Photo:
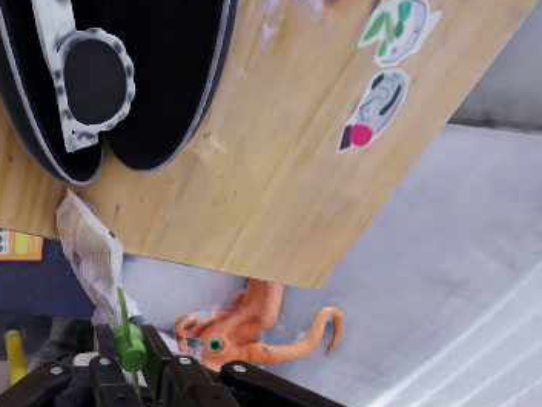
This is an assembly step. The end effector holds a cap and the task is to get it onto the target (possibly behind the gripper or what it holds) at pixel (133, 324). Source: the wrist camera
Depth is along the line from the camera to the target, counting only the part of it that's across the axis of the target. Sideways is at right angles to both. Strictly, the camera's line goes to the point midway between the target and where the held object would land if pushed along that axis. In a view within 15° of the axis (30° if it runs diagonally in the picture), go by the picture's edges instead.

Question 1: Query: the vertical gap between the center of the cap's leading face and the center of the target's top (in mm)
7.8
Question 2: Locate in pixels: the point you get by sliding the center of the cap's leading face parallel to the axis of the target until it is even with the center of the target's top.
(117, 329)
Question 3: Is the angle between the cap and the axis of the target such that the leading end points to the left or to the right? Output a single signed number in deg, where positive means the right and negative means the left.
2
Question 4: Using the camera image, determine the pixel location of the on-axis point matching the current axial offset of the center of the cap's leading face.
(139, 333)
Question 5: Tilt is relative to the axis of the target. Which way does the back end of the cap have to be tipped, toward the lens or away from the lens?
Away from the lens
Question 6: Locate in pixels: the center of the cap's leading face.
(123, 339)
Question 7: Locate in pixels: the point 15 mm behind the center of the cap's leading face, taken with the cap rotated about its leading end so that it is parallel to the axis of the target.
(135, 358)
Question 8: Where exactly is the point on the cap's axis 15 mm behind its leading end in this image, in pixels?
(131, 355)
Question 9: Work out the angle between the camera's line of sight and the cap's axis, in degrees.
34
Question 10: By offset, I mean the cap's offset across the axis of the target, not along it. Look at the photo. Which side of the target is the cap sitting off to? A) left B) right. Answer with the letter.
A
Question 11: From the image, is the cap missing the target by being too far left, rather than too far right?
Yes
